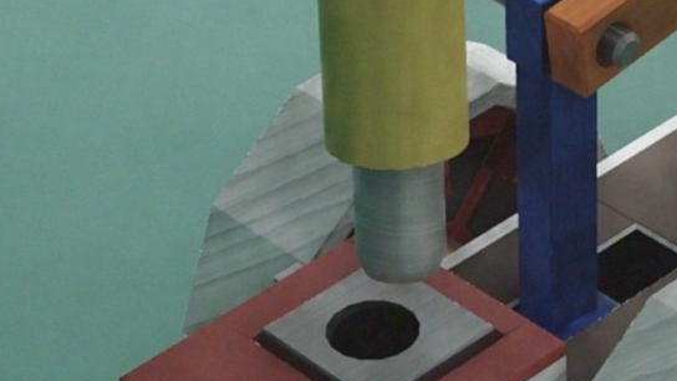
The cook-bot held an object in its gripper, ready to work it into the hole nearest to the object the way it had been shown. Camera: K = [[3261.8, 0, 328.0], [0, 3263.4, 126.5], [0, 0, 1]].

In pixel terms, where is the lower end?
(401, 268)
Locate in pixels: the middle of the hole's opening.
(372, 329)
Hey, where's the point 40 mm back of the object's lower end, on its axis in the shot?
(392, 25)
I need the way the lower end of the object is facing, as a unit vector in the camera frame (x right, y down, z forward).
[0.04, 0.93, 0.37]
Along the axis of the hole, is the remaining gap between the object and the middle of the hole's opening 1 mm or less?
No
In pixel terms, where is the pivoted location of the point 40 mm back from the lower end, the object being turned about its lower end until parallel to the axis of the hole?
(391, 54)
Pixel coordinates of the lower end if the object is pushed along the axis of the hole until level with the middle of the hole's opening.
(404, 317)
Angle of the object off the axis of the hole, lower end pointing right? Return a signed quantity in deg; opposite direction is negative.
-1
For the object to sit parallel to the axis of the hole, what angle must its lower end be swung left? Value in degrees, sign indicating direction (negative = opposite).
-1
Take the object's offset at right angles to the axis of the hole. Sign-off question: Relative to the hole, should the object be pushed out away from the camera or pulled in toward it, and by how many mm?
In toward the camera, 2.6 mm
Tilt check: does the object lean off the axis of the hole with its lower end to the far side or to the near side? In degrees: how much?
Near side, 14 degrees
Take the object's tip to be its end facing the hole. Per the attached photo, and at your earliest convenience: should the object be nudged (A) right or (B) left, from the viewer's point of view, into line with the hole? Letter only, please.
B
